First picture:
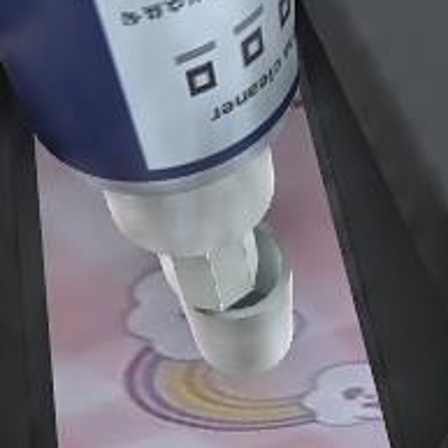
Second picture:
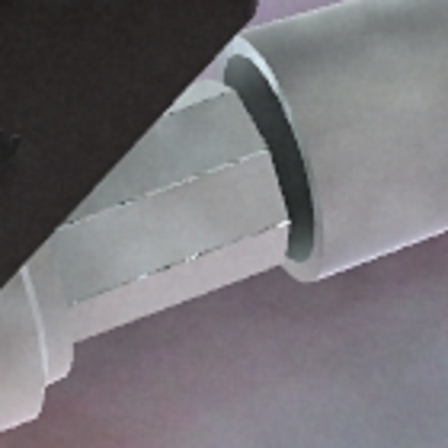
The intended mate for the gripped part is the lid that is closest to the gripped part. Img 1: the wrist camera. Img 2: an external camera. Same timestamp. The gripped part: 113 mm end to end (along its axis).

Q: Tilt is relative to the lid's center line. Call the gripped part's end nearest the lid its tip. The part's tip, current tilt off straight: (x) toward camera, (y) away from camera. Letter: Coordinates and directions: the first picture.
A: x
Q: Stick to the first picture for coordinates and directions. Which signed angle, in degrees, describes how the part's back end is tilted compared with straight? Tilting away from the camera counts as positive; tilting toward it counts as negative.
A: +2°
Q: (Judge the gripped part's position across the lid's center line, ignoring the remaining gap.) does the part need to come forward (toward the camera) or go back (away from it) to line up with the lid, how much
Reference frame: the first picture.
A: back, 2 mm
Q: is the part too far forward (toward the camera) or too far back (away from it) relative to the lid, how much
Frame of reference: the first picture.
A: too far forward, 2 mm
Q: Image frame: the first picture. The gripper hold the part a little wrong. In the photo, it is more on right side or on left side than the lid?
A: Left side
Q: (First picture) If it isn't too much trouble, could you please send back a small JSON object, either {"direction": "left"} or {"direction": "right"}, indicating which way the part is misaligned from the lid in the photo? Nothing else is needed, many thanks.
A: {"direction": "left"}
